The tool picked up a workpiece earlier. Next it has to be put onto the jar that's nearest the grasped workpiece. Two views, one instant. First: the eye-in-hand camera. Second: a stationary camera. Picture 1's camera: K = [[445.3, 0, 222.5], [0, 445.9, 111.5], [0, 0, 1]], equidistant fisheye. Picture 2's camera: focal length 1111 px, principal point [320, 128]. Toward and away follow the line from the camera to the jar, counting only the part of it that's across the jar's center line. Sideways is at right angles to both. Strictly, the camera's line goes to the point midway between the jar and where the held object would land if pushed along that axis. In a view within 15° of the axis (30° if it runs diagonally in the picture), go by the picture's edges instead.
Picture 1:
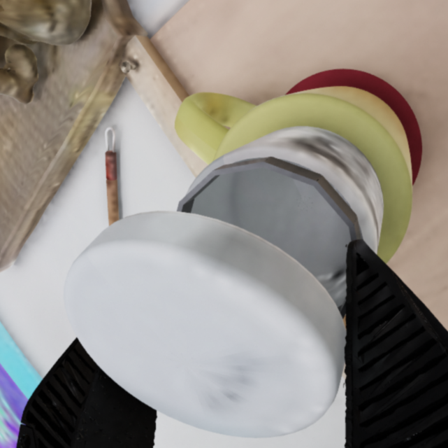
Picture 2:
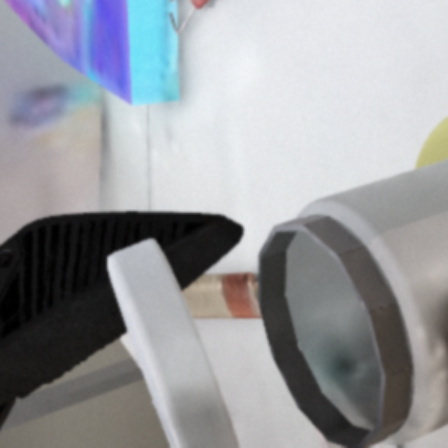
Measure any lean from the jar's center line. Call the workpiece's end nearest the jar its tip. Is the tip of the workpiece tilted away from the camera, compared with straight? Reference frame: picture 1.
No
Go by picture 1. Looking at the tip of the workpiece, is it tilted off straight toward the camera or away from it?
Toward
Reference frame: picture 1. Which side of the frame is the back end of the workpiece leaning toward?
Right
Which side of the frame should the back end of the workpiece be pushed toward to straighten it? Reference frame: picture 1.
Left
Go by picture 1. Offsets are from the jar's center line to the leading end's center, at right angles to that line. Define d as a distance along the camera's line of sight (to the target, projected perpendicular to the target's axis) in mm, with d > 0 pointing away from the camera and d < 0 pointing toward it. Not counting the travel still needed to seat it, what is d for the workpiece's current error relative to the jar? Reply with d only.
5.4
